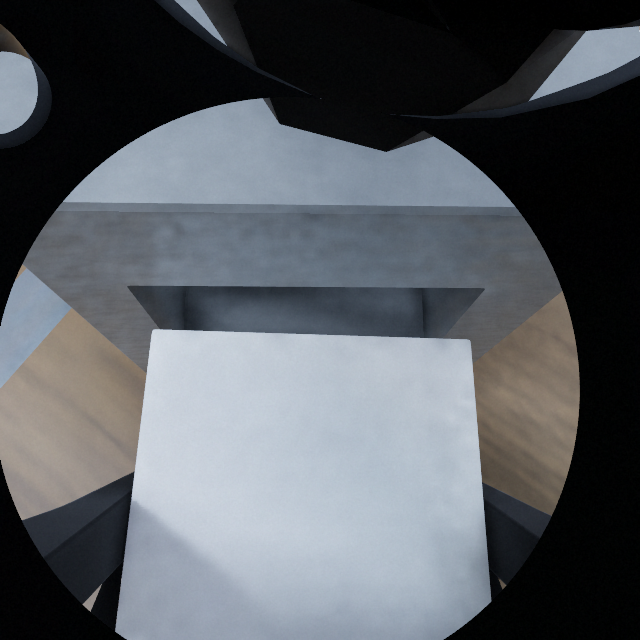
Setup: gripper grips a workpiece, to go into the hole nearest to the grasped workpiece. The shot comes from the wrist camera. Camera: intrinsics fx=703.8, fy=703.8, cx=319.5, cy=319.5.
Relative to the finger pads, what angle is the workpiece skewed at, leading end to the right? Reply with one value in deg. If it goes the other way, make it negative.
0
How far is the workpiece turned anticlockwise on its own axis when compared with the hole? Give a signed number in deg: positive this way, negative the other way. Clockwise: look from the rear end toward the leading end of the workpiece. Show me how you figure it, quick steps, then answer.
Across its leading end, its midline runs from x=173, y=377 to x=440, y=385
Matched to the hole, that would run from x=174, y=378 to x=440, y=385
So it's rolled about 1° clockwise
=> -1
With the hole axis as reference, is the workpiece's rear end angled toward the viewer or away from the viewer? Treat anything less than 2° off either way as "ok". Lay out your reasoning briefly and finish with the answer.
If it were straight, the workpiece would be seen about 80° from end-on
It's seen about 71° from end-on
Its rear end leans 80 - 71 = 9° toward the viewer, so its leading end points away from the viewer
=> toward
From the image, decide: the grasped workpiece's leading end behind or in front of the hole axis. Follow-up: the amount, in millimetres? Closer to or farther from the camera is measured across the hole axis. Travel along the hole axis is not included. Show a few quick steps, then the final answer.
Leading end at x=307, y=381, hole at x=305, y=329
Gap along the axis ≈ 9.5 mm
Pushed straight in, it lands at x=308, y=335
Its miss has a component of 6.2 px away from the viewer
Scale that way ≈ 1.2 px/mm
Offset = 6.2 / 1.2 = 5.2 mm
=> 5.2 mm behind
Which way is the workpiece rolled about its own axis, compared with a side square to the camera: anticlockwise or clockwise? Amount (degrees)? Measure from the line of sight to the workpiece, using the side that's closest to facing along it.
1° clockwise
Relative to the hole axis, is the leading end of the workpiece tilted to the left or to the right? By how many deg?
1° right
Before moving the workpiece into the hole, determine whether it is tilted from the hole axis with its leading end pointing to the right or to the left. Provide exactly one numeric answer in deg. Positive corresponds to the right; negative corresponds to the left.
1
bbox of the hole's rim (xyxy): [126, 285, 486, 358]
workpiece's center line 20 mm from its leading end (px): x=305, y=483
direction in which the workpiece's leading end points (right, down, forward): [0.01, -0.91, 0.41]
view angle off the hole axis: 76°
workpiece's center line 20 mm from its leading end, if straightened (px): x=307, y=485
